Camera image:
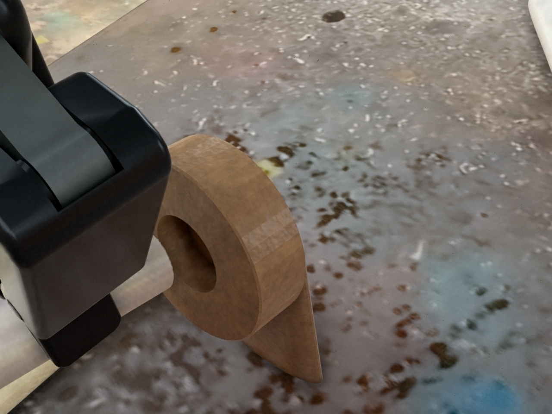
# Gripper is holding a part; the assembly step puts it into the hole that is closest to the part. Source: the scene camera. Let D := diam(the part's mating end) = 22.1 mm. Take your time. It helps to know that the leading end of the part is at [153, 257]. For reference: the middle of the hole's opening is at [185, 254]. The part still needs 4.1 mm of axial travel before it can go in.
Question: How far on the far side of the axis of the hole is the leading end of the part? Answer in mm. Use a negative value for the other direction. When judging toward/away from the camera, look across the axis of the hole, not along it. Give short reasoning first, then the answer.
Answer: Leading end at [153, 257], hole at [185, 254]
Gap along the axis ≈ 4.1 mm
Pushed straight in, it lands at [163, 250]
Its miss has a component of 17.2 px away from the camera
Scale that way ≈ 1.43 px/mm
Offset = 17.2 / 1.43 = 12.0 mm
Final answer: +12.0
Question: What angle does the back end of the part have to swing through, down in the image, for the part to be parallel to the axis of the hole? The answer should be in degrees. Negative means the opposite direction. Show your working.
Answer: Leading end at [153, 257]
30 mm back along its center line: [69, 303]
If it were straight, that would be at [71, 307]
The difference has a component of 4.8 px up in the image
At about 3.43 px/mm, that's 4.8 / 3.43 = 1.4 mm
Its back end leans asin(1.4 / 30) = 3° that way, so its leading end points down in the image
Final answer: +3
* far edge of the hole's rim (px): [169, 264]
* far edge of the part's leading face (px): [141, 264]
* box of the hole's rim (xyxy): [157, 215, 216, 292]
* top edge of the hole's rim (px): [162, 216]
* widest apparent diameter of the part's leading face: 69 px
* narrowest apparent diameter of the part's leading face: 28 px
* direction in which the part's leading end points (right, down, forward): [0.71, -0.41, 0.57]
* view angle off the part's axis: 66°
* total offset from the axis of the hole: 13.0 mm
